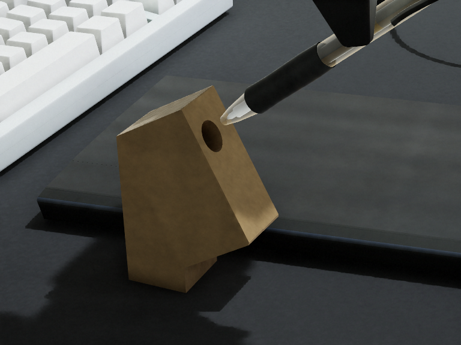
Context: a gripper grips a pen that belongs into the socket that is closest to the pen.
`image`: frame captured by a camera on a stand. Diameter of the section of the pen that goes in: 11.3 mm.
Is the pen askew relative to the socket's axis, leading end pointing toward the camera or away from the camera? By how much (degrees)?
away, 5°
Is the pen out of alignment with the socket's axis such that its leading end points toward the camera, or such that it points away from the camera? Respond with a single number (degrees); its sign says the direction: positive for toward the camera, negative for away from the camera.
-5
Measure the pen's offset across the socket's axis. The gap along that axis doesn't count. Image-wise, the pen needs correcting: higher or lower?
Lower
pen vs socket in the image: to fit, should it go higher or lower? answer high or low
low
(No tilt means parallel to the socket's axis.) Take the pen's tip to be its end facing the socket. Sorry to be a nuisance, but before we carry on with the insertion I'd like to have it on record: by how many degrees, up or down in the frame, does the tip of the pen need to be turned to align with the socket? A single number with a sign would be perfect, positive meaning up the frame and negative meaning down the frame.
+9°
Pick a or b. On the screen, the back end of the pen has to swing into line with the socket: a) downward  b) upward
a
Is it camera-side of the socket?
No.
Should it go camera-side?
Yes.
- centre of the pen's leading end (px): (223, 120)
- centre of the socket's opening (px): (212, 136)
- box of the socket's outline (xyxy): [201, 120, 222, 152]
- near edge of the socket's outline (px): (203, 139)
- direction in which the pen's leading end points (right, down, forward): [-0.68, 0.42, 0.60]
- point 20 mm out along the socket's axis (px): (254, 119)
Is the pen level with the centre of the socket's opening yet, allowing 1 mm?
no
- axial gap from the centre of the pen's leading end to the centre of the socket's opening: 5.1 mm
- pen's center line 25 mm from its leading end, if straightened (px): (276, 99)
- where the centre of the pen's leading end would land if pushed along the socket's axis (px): (212, 125)
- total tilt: 10°
